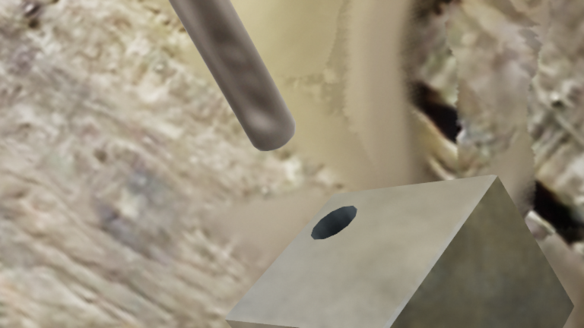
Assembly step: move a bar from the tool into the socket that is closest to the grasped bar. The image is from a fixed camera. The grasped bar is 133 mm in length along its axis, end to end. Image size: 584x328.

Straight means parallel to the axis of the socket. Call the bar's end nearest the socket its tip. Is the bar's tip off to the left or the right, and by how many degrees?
The left, 4°
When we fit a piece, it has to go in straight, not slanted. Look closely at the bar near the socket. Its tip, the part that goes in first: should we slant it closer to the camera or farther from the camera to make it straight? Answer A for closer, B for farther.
A
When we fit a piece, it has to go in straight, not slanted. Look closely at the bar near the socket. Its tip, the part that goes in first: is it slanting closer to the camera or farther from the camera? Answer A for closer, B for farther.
B
